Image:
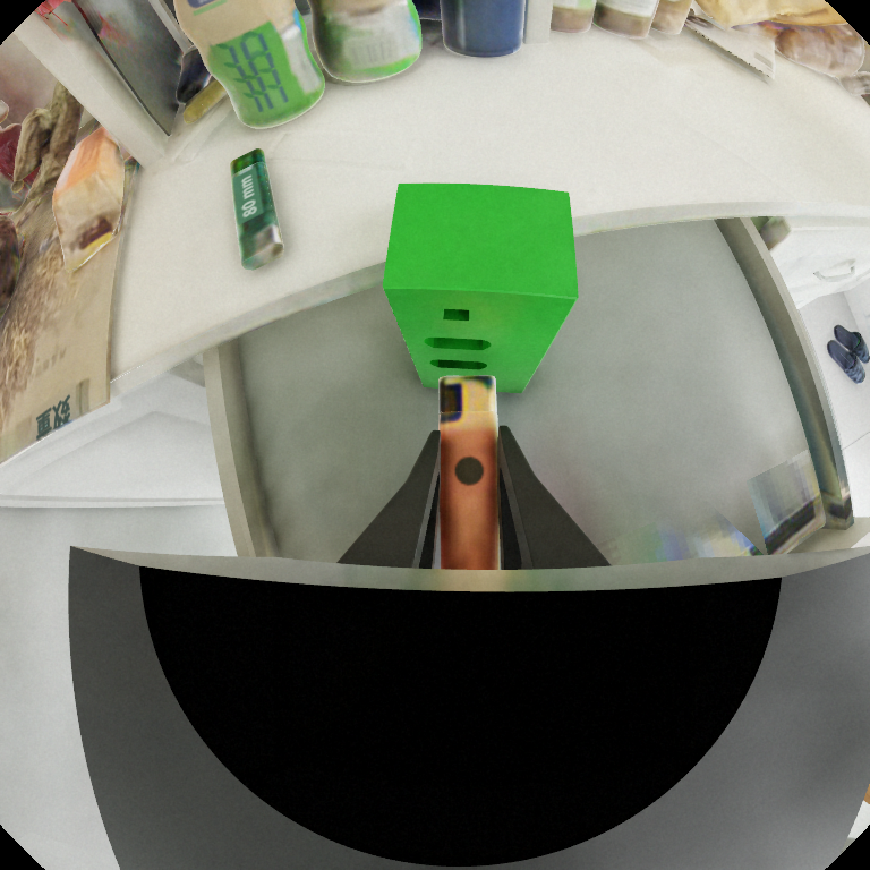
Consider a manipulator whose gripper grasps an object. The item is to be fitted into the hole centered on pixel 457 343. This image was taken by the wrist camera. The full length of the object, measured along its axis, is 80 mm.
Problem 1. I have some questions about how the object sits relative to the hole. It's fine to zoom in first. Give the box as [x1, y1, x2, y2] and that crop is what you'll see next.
[310, 330, 630, 650]
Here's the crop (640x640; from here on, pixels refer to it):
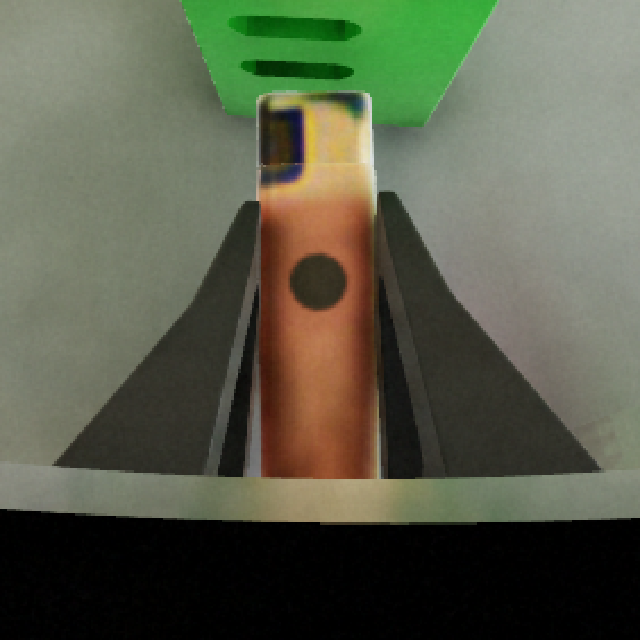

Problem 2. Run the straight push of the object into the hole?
Not yet. Swing the object's back end 5° to the left, pivoting on its leading end. Move the object 4 mm to the left and 12 mm toward the viewer. Then push it straight in.

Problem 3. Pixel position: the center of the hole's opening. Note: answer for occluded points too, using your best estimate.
(294, 28)

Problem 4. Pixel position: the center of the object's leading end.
(313, 95)

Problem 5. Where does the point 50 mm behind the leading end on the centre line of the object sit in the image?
(319, 352)

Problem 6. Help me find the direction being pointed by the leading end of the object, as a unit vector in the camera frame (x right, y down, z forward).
[-0.01, -0.99, 0.11]

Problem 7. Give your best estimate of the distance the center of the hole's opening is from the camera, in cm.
15.0 cm

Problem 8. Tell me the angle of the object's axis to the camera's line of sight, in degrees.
76°

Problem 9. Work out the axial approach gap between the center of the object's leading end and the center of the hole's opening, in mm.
9 mm

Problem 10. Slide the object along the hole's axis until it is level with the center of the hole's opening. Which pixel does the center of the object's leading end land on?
(316, 50)

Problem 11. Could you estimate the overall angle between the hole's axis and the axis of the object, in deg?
5°
